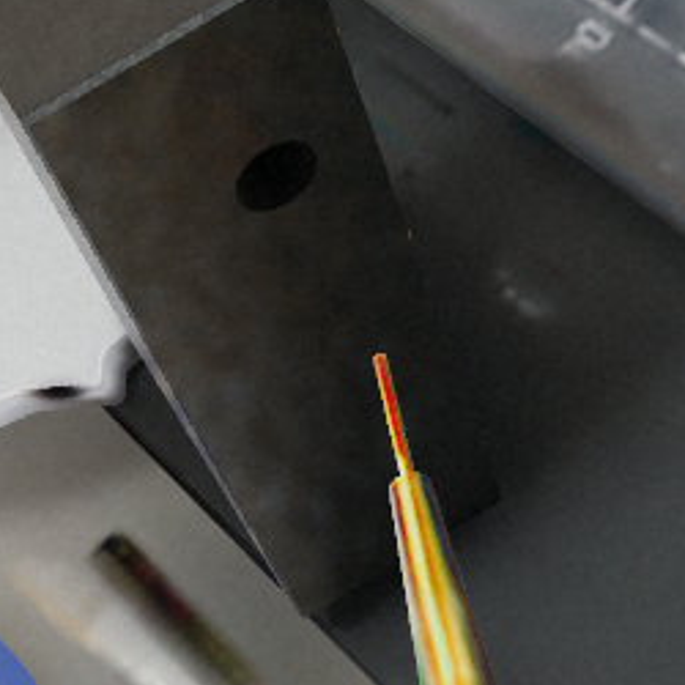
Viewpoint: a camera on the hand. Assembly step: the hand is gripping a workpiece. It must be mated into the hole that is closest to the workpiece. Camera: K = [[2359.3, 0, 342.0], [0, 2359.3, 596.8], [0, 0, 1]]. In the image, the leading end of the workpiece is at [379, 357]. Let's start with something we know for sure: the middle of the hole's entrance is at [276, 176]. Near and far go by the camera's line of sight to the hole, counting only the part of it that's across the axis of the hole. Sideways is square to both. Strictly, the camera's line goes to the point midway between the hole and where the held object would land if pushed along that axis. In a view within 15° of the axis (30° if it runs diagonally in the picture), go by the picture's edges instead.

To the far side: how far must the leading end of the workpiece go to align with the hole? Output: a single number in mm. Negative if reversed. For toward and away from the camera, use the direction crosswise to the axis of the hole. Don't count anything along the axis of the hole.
-7.9
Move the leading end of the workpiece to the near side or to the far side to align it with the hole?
near side
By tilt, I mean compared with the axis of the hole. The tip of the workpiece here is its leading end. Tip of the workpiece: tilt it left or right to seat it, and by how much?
Left by 15°
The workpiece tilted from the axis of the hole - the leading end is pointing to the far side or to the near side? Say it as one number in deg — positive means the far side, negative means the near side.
12
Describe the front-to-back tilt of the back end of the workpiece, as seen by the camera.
Leaning toward the camera
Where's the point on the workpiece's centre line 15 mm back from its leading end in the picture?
[414, 503]
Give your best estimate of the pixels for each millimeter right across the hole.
13.1
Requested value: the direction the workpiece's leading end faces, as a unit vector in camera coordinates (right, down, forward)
[-0.16, -0.77, 0.61]
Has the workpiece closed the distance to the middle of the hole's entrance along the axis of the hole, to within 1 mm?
no
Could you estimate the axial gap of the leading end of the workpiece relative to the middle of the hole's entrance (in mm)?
13.8
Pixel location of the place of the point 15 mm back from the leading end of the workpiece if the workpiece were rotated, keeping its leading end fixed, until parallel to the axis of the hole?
[475, 498]
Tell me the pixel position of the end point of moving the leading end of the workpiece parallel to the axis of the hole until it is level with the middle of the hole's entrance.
[297, 237]
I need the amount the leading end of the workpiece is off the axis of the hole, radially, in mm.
8.0
